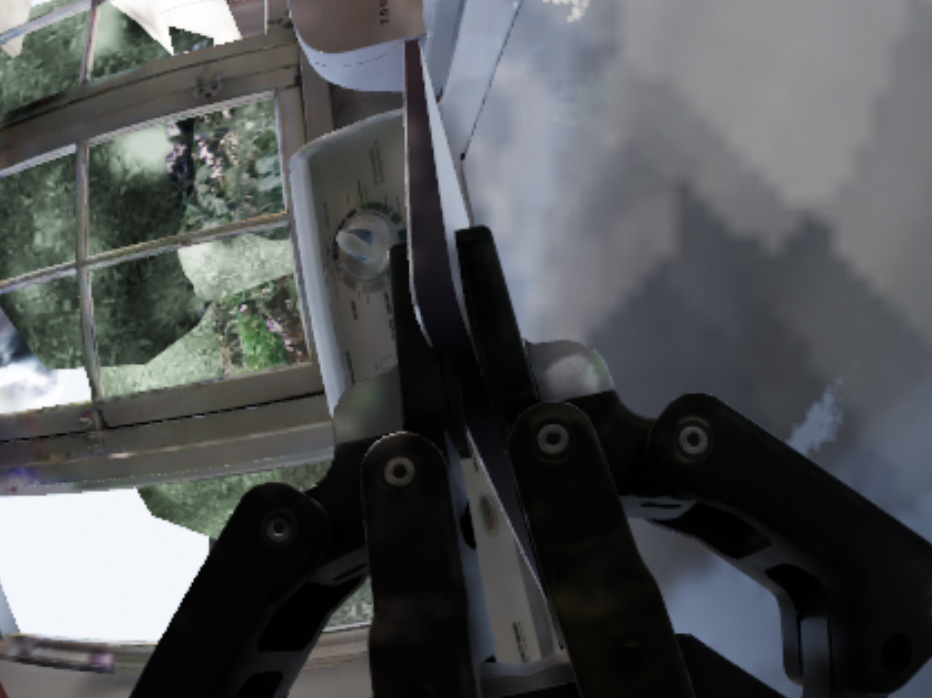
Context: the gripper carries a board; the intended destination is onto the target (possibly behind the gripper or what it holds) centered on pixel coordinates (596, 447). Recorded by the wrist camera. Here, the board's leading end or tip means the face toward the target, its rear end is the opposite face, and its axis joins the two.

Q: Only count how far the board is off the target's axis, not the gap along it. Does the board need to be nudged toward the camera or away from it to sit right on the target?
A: Away from it
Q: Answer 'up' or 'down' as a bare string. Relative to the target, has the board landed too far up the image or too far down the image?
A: up
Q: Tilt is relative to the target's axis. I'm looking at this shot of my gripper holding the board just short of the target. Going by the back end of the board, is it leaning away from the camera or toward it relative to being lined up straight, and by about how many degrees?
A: Away from the camera, 13°
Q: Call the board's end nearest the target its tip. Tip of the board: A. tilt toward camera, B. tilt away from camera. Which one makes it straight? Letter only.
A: B
